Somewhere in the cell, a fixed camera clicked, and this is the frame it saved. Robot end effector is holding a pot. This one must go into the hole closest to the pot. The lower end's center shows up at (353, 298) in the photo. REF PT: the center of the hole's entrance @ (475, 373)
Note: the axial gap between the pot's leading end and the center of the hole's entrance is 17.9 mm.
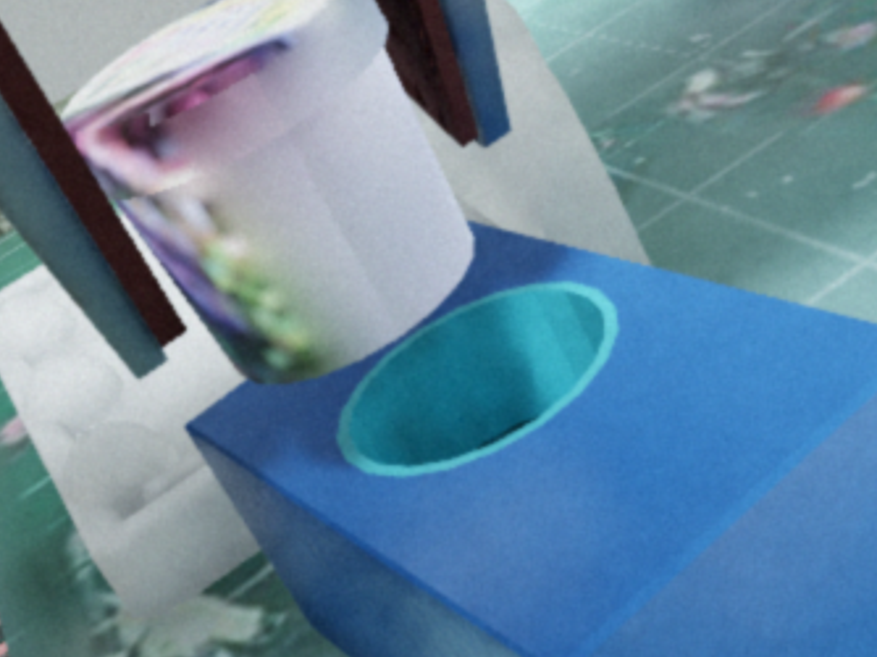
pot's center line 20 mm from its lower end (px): (258, 137)
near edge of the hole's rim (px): (512, 434)
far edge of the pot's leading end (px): (331, 253)
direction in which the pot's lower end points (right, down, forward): [0.43, 0.81, 0.40]
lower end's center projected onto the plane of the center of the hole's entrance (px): (427, 430)
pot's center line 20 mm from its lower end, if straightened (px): (262, 135)
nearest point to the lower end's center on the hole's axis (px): (405, 243)

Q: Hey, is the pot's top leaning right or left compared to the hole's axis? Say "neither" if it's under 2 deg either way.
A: neither

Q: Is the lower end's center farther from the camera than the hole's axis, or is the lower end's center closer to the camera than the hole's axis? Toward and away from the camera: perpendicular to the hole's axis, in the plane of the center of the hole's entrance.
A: closer
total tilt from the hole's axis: 1 deg
